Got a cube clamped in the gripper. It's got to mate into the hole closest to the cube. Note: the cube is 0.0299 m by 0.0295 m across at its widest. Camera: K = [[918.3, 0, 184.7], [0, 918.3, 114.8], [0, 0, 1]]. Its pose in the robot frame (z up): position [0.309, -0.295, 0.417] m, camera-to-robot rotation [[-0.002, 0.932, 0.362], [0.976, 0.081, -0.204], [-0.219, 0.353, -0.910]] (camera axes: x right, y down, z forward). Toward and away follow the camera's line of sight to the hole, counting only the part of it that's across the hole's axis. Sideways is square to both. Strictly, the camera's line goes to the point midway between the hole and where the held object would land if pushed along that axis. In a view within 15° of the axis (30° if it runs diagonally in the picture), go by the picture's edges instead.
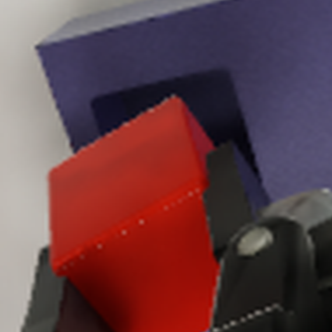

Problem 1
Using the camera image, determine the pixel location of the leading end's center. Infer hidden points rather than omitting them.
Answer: x=149, y=183
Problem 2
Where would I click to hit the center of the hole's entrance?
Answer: x=177, y=149
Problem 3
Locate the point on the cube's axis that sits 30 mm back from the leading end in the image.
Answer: x=168, y=282
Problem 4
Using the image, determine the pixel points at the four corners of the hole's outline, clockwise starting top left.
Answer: x=87, y=97, x=228, y=65, x=268, y=202, x=132, y=226
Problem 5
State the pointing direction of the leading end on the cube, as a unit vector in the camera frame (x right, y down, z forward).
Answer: [-0.14, -0.49, 0.86]
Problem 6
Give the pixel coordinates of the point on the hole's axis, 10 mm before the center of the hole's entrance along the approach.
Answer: x=166, y=168
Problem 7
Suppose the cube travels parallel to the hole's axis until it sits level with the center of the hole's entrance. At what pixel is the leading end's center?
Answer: x=169, y=150
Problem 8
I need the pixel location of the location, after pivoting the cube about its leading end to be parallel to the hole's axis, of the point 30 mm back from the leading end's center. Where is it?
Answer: x=103, y=259
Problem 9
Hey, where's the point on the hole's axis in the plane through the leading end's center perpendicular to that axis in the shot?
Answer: x=158, y=183
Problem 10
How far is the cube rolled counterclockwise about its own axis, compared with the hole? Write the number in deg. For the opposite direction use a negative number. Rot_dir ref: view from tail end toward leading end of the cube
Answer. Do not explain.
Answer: 12.4
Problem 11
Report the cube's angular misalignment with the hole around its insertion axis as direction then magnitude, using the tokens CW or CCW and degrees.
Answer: CCW 12.4
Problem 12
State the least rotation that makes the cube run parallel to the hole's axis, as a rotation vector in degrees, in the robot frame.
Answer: [21, -9, 0]
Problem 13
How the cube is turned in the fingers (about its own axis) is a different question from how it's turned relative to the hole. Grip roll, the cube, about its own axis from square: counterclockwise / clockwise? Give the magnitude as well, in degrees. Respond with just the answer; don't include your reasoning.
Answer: Counterclockwise, 0.9°
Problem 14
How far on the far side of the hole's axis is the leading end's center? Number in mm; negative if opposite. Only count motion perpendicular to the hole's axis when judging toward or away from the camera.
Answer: 1.1
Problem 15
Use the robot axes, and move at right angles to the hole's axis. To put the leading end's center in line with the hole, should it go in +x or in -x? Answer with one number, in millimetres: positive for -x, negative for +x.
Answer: 0.3
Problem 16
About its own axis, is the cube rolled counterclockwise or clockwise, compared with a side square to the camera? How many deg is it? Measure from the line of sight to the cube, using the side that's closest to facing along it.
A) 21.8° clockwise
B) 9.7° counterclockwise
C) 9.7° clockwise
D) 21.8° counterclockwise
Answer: D
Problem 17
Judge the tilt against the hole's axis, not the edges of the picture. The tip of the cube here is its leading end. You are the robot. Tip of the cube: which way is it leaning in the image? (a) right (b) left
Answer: b
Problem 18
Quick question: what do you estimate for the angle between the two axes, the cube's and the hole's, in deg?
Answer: 22.5°
